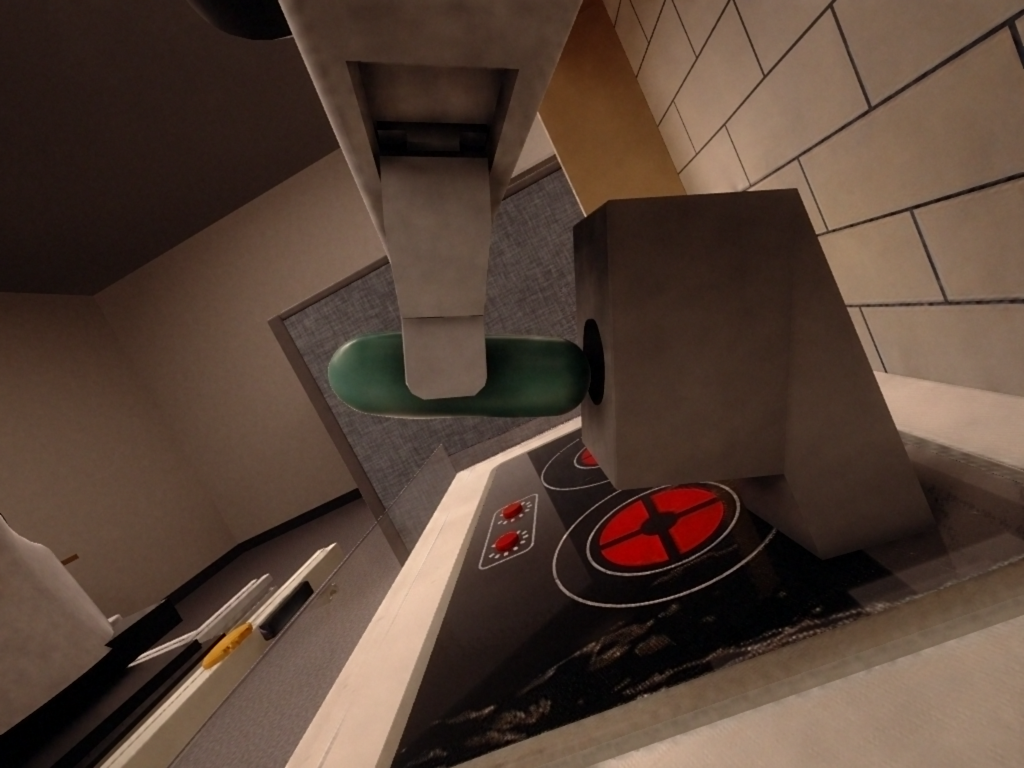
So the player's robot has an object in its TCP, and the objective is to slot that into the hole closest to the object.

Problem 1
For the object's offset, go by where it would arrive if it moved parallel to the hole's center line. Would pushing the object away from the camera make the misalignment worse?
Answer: Yes

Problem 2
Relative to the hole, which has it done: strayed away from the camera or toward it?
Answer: away

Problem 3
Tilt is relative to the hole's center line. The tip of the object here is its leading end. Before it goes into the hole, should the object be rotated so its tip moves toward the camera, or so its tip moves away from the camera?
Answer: It should be rotated so its tip moves toward the camera.

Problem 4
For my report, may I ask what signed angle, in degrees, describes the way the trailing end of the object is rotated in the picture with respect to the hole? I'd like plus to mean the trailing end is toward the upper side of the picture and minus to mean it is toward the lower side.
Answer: +5°

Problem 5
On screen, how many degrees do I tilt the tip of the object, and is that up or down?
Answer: 5°, up

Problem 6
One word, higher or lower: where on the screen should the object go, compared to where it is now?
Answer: higher

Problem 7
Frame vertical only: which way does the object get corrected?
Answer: Toward the top
